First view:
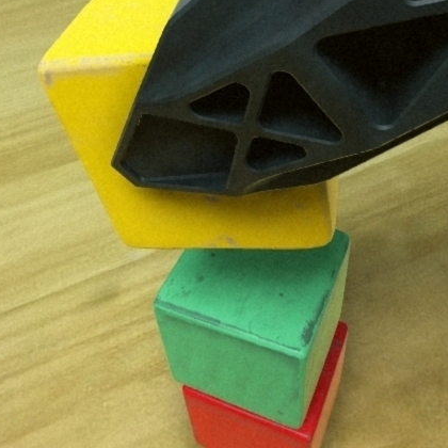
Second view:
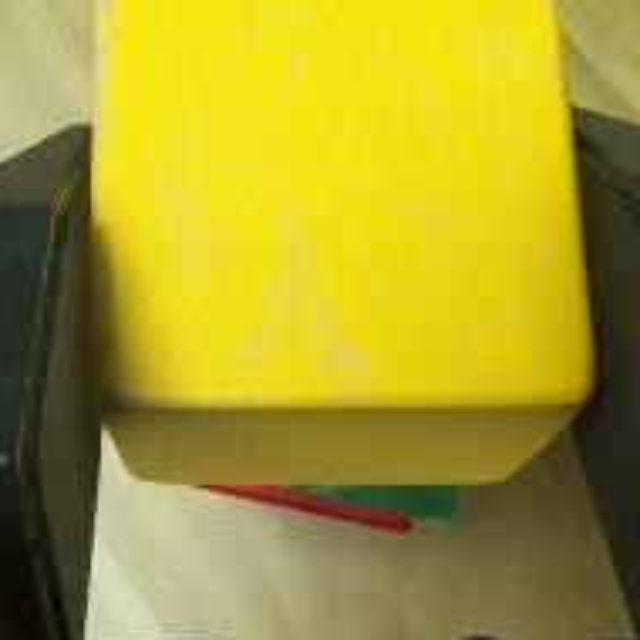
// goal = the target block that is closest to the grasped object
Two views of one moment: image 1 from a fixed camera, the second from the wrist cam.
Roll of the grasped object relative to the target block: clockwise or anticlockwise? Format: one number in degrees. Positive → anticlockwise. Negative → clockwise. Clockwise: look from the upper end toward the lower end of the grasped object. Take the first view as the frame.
13
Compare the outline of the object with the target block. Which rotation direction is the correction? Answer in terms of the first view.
Clockwise
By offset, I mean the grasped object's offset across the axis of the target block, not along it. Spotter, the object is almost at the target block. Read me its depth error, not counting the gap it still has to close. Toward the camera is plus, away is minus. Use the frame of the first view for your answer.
+5 mm
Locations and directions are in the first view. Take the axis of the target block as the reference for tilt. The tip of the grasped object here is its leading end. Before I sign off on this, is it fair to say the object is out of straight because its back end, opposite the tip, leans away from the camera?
Yes
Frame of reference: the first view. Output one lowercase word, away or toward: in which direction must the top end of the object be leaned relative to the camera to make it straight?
toward
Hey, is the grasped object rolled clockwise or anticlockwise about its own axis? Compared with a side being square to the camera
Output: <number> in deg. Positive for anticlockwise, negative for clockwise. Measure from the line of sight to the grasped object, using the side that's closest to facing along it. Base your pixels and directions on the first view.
-19
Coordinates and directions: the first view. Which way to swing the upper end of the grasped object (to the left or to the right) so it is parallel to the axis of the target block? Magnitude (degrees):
Right, 8 degrees
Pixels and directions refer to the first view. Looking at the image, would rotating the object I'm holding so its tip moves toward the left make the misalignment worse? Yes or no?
No
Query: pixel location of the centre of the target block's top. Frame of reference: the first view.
(255, 265)
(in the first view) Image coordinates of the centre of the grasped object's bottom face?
(241, 179)
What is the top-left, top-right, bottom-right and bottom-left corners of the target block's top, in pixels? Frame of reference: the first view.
(216, 194), (353, 230), (305, 359), (148, 302)
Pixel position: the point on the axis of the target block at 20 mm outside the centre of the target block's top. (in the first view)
(252, 211)
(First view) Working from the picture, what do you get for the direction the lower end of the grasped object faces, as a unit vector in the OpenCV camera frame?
[0.21, 0.73, 0.65]
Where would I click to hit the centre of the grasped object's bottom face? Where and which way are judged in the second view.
(309, 307)
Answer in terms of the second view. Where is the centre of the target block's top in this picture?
(338, 349)
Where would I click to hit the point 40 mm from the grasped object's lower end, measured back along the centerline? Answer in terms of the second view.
(332, 167)
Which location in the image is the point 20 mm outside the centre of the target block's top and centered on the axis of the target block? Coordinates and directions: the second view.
(346, 331)
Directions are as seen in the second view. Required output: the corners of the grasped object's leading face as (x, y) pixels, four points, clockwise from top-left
(132, 146), (477, 138), (506, 485), (128, 487)
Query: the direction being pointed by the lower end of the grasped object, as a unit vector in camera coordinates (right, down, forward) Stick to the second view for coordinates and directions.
[0.07, 0.32, 0.95]
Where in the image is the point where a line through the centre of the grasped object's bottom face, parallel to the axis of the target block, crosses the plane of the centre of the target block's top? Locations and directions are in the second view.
(302, 341)
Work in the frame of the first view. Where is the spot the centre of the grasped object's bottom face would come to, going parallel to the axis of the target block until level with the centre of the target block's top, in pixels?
(247, 280)
